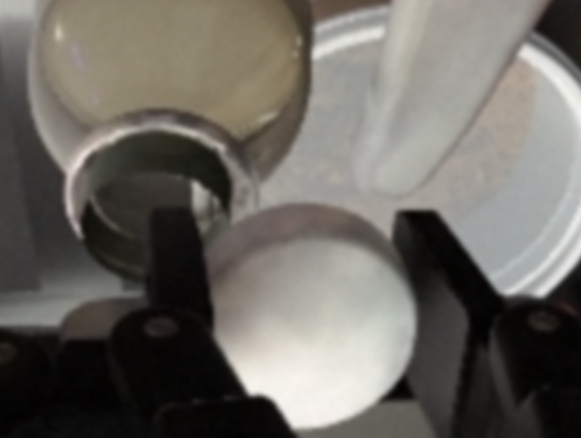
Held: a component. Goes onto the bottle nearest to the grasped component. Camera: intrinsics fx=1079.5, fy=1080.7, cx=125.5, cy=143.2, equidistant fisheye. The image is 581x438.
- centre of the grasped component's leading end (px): (298, 305)
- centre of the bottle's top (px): (162, 205)
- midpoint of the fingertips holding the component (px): (288, 261)
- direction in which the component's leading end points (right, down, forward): [0.02, -0.40, 0.92]
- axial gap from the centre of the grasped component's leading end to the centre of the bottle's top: 31 mm
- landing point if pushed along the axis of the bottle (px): (291, 181)
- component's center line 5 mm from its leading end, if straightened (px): (299, 328)
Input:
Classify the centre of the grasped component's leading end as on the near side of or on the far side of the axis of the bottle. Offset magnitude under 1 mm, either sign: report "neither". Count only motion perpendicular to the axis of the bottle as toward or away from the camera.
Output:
near side
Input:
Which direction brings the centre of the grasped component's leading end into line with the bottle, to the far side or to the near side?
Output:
far side
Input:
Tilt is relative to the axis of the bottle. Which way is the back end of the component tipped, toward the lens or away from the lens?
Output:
Toward the lens
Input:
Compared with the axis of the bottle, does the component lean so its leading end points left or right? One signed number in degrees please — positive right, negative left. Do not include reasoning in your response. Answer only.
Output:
-4
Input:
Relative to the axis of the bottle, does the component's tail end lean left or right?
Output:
right
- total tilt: 13 deg
